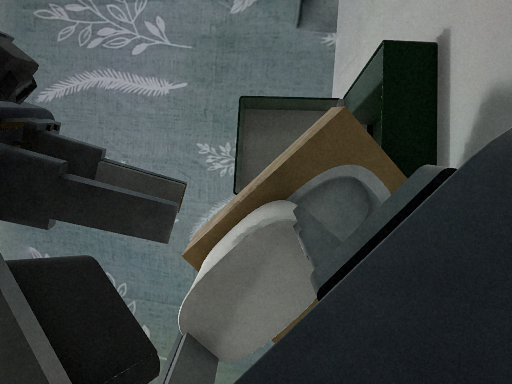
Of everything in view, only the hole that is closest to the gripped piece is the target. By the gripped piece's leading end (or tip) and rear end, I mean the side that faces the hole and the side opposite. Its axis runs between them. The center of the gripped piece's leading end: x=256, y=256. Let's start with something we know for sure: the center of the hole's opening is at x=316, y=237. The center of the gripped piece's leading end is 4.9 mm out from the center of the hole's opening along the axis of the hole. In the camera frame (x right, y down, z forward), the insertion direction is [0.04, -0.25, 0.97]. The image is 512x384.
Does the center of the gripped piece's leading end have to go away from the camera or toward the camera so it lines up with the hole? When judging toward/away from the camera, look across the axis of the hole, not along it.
toward

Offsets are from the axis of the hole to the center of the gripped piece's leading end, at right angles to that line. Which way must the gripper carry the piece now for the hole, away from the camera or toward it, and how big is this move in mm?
Toward the camera, 5 mm.

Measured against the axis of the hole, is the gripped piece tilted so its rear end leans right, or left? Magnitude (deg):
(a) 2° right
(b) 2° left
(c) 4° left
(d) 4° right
a

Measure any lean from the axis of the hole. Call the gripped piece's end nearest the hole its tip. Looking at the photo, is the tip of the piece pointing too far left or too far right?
It's pointing too far left.

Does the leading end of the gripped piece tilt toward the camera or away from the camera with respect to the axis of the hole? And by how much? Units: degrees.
6° away

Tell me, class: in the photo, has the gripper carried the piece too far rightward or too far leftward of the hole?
It has carried it too far leftward.

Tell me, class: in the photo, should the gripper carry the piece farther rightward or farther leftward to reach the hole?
It should carry it farther rightward.
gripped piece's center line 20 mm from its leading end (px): x=255, y=270
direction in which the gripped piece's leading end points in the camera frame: [0.03, -0.15, 0.99]
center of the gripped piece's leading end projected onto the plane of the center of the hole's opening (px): x=256, y=252
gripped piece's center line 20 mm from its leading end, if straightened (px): x=254, y=274
